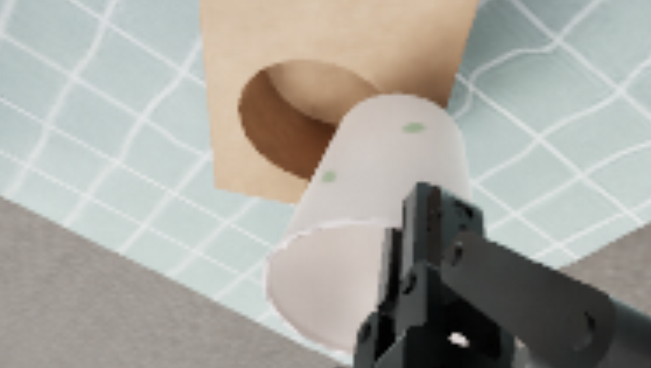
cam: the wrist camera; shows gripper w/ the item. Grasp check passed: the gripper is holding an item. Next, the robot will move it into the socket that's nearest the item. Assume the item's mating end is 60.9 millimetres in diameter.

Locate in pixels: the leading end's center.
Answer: (400, 144)

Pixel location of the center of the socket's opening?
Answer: (319, 127)

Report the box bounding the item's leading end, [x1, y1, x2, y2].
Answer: [338, 91, 463, 189]

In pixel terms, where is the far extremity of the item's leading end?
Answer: (387, 187)

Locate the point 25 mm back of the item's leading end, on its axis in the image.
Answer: (394, 186)

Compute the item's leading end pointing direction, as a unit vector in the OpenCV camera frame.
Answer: [0.09, -0.71, 0.70]

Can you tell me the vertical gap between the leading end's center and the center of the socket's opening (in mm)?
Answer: 1.8

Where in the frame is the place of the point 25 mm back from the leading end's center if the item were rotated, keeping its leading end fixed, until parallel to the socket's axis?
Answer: (392, 189)

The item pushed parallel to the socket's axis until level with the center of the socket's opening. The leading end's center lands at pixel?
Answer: (401, 141)

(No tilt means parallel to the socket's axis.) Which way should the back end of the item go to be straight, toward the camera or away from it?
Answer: Away from the camera, by 4°.

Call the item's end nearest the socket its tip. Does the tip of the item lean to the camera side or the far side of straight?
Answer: It leans to the far side, by 4°.
